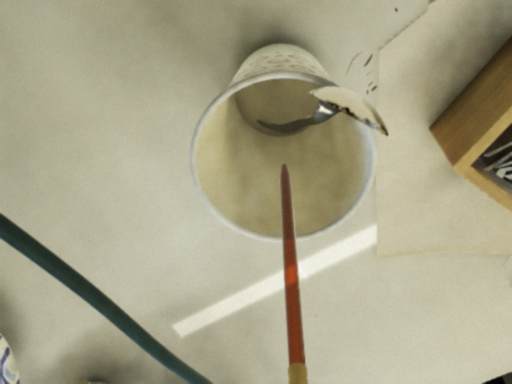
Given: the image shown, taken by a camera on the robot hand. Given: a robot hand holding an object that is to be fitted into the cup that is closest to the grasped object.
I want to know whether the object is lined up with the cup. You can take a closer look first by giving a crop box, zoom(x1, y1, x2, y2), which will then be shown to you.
zoom(140, 0, 450, 310)
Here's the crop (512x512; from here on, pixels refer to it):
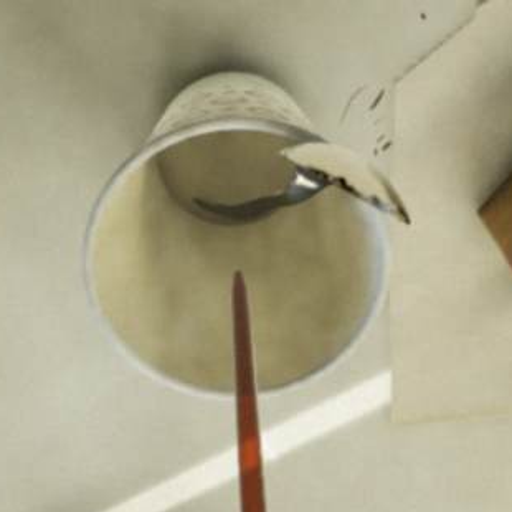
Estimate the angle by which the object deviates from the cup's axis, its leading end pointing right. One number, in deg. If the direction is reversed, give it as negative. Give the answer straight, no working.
-1
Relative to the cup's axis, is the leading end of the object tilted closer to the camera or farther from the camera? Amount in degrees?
4° closer
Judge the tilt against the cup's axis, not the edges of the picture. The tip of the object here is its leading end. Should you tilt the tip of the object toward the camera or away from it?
away
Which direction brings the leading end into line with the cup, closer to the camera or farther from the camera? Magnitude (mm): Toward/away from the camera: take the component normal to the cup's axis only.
0.1 mm farther
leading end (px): (237, 273)
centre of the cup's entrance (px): (236, 270)
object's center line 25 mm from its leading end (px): (240, 318)
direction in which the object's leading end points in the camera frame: [0.01, -0.51, 0.86]
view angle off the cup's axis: 25°
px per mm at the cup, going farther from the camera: 3.2
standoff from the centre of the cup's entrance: 2.0 mm
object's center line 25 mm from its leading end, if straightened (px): (239, 313)
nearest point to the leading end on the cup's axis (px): (237, 273)
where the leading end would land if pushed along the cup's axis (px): (237, 270)
